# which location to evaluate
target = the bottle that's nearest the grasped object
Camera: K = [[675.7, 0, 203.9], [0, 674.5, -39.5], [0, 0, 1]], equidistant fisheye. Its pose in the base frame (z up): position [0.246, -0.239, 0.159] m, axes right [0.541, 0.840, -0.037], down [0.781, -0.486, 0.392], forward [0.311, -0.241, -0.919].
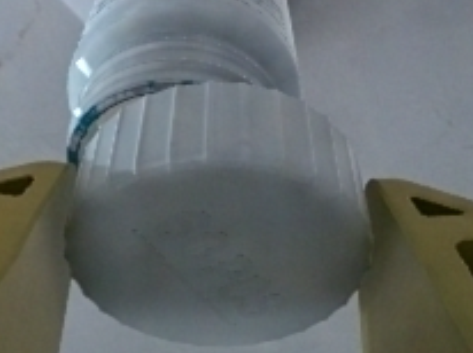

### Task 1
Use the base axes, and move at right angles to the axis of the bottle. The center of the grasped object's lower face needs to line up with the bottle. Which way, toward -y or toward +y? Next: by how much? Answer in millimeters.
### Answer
-y, 7 mm

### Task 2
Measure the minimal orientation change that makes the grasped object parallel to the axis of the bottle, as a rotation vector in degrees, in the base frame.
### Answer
[-1, -2, 0]

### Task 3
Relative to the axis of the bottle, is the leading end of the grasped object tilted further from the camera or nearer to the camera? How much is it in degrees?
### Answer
Nearer, 2.5°

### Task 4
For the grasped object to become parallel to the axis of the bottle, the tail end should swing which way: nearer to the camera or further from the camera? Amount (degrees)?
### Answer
Nearer, 2.5°

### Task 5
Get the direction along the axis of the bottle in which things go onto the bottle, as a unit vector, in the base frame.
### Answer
[0.00, 0.00, -1.00]

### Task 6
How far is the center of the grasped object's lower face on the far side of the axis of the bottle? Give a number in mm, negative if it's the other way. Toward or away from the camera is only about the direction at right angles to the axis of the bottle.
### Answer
-3

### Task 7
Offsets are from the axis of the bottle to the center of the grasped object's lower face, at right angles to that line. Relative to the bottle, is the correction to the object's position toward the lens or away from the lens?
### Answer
Away from the lens

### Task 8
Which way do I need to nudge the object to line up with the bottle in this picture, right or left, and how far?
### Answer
Left, 7 mm

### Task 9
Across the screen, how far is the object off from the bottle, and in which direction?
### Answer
7 mm to the right
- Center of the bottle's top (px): (175, 174)
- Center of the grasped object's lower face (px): (219, 192)
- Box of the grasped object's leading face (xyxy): [79, 79, 359, 277]
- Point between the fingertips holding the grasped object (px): (220, 192)
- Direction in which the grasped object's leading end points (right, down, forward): [0.03, -0.43, 0.90]
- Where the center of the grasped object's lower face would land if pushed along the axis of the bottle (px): (220, 163)
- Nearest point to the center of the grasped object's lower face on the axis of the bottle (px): (172, 203)
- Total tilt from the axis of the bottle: 2.5°
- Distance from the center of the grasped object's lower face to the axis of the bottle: 8 mm
